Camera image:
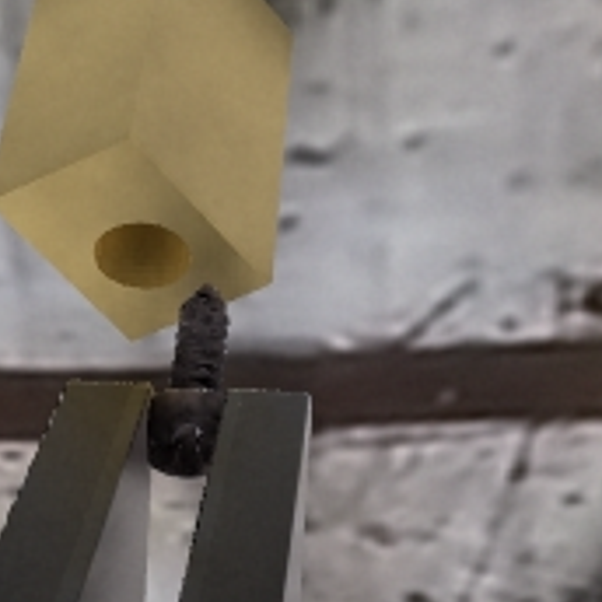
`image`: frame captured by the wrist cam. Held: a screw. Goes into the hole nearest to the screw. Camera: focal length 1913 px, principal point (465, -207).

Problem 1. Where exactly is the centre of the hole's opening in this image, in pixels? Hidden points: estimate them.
(142, 256)
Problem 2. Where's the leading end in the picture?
(206, 288)
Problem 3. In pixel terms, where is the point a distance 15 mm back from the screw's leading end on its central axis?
(187, 435)
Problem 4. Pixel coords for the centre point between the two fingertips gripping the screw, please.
(186, 504)
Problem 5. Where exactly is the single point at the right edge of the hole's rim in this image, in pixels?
(191, 261)
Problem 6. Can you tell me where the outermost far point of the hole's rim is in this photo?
(138, 288)
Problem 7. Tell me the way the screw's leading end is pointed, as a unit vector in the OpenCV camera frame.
[-0.01, -0.56, 0.83]
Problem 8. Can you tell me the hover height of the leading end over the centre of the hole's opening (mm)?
1.0 mm
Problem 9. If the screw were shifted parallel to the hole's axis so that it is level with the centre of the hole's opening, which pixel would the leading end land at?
(207, 279)
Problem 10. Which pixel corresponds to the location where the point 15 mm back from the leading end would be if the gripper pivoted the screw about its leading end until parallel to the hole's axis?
(188, 436)
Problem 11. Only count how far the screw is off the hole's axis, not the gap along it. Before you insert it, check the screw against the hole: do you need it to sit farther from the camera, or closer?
Closer
